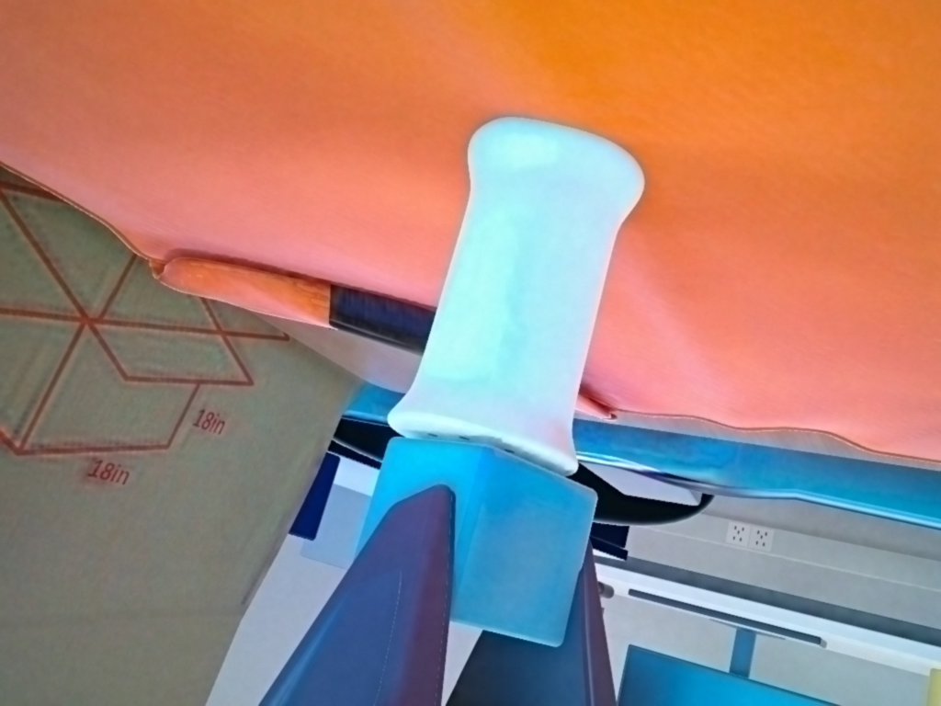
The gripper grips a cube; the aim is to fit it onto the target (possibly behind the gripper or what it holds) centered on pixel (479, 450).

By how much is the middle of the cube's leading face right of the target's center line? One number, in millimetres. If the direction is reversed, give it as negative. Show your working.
Leading end at [493, 462], target at [479, 450]
Gap along the axis ≈ 1.1 mm
Pushed straight on, it lands at [495, 455]
Its miss has a component of 16.4 px right
Scale that way ≈ 6.7 px/mm
Offset = 16.4 / 6.7 = 2.4 mm
So: +2.4

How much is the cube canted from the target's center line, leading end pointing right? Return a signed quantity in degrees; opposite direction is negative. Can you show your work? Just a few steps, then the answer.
Leading end at [493, 462]
20 mm back along its center line: [458, 597]
If it were straight, that would be at [457, 597]
The difference has a component of 0.2 px right
At about 7.01 px/mm, that's 0.2 / 7.01 = 0.0 mm
Its tail end leans asin(0.0 / 20) = 0° that way
So: 0

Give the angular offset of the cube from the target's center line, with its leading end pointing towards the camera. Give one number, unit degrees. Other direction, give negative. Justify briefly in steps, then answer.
If it were straight, the cube would be seen about 82° from end-on
It's seen about 82° from end-on
Its tail end leans 82 - 82 = 0°
So: 0

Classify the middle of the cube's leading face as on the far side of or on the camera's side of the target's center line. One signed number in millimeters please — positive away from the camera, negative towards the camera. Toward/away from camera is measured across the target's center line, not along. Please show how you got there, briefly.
Leading end at [493, 462], target at [479, 450]
Gap along the axis ≈ 1.1 mm
Pushed straight on, it lands at [495, 455]
Its miss has a component of 0.3 px away from the camera
Scale that way ≈ 1.03 px/mm
Offset = 0.3 / 1.03 = 0.3 mm
So: +0.3

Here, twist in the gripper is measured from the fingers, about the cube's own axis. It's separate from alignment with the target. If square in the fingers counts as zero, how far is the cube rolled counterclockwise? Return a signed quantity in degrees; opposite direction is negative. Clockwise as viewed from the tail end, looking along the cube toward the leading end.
-5

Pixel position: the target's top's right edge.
[575, 477]

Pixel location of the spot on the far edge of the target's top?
[477, 464]

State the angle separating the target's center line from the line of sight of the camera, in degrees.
81

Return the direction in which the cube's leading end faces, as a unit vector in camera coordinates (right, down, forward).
[0.26, -0.93, 0.26]
